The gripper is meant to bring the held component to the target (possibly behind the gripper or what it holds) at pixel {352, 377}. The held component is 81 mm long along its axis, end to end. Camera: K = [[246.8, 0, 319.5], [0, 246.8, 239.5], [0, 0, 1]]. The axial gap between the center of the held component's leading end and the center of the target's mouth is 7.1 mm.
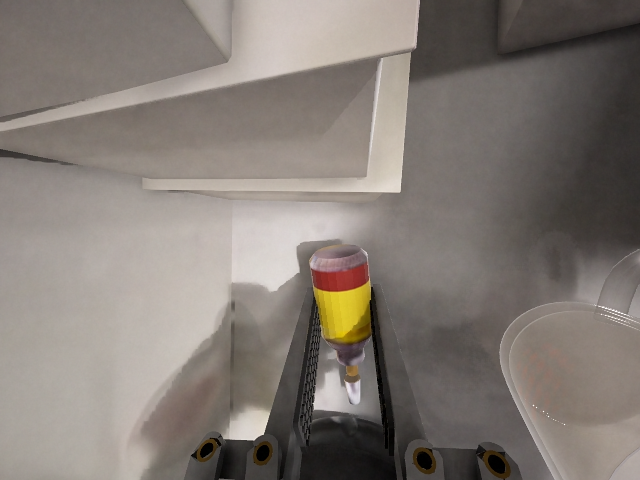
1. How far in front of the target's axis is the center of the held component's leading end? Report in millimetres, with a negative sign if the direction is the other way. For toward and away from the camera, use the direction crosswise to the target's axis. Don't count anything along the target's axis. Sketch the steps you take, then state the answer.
Leading end at (352, 371), target at (352, 377)
Gap along the axis ≈ 7.1 mm
Pushed straight in, it lands at (353, 382)
Its miss has a component of 4.6 px toward the viewer
Scale that way ≈ 1.06 px/mm
Offset = 4.6 / 1.06 = 4.3 mm
Answer: +4.3

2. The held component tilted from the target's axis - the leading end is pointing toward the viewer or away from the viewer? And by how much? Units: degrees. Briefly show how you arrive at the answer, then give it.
If it were straight, the held component would be seen about 55° from end-on
It's seen about 48° from end-on
Its back end leans 55 - 48 = 7° toward the viewer, so its leading end points away from the viewer
Answer: 7° away

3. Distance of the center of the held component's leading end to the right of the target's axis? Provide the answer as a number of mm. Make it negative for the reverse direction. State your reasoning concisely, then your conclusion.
Leading end at (352, 371), target at (352, 377)
Gap along the axis ≈ 7.1 mm
Pushed straight in, it lands at (353, 382)
Its miss has a component of 1.0 px to the right
Scale that way ≈ 1.55 px/mm
Offset = 1.0 / 1.55 = 0.6 mm
Answer: +0.6
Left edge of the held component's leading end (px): (346, 372)
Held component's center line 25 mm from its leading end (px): (348, 337)
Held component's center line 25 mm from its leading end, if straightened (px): (348, 334)
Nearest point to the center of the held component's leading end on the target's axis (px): (351, 367)
